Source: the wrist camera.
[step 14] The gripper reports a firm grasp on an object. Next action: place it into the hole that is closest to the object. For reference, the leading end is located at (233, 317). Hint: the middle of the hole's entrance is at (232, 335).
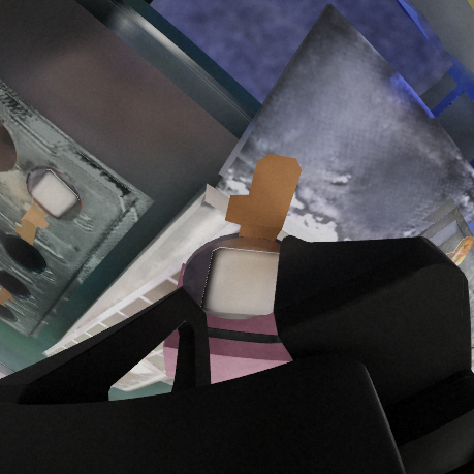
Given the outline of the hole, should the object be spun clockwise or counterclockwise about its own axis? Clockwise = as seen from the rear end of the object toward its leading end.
clockwise

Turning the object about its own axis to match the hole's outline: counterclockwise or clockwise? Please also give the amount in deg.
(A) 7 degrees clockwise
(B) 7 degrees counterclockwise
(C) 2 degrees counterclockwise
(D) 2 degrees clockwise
A

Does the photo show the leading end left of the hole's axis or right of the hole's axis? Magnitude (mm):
left, 1.5 mm

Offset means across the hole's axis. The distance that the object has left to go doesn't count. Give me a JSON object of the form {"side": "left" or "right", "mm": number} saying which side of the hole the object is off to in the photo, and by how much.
{"side": "left", "mm": 1.5}

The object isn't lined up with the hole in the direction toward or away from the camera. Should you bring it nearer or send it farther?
Farther

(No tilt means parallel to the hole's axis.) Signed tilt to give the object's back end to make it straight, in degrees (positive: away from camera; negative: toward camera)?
-5°

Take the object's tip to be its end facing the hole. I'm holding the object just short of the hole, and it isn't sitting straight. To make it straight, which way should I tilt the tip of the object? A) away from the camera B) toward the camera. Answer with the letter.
A
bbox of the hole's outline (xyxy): [187, 324, 277, 342]
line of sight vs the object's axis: 37 degrees
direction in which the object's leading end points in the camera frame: [-0.19, 0.87, 0.45]
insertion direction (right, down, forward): [-0.15, 0.84, 0.52]
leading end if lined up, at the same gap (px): (240, 304)
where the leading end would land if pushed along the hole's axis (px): (225, 346)
